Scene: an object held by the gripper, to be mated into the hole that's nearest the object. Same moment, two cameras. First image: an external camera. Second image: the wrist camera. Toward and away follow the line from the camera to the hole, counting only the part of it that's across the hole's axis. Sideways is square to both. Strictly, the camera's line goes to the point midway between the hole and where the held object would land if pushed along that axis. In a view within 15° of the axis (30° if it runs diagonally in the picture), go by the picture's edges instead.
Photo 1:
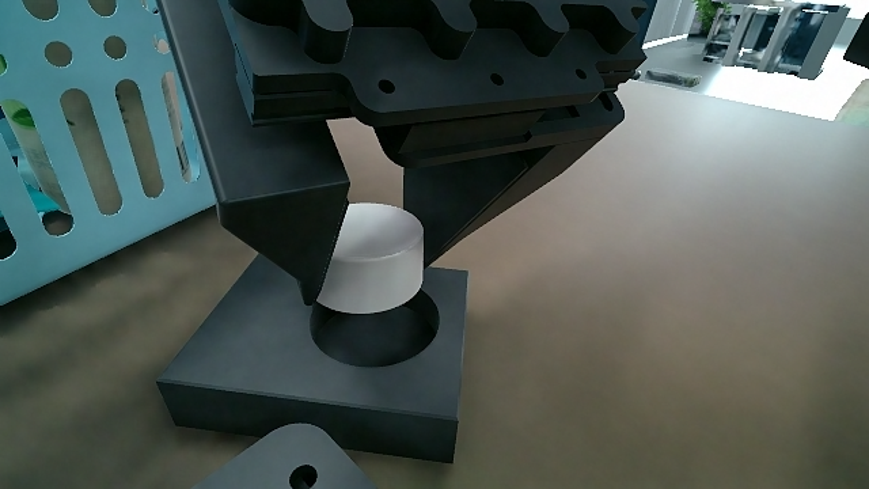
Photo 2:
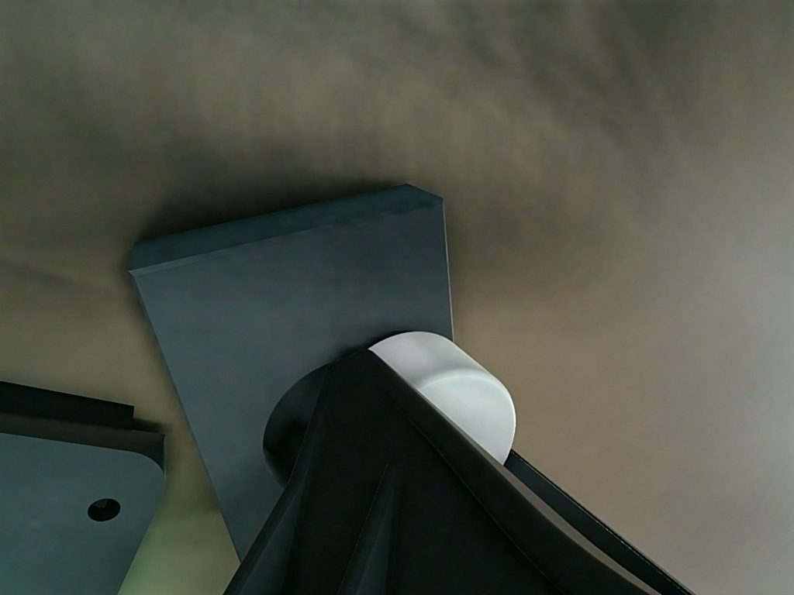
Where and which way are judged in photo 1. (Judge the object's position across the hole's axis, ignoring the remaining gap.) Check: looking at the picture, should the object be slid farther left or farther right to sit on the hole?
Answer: Farther right
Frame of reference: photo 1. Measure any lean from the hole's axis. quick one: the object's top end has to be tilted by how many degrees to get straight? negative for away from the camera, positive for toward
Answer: +3°
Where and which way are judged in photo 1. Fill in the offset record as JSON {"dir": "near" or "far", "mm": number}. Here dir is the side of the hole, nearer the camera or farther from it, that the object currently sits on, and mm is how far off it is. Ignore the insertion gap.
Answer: {"dir": "far", "mm": 14.2}
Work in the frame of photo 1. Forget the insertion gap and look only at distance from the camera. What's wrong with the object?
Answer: Too far from the camera.
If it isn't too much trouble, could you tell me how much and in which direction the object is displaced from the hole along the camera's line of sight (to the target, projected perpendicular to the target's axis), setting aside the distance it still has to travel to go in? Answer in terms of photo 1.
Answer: 14.2 mm away from the camera
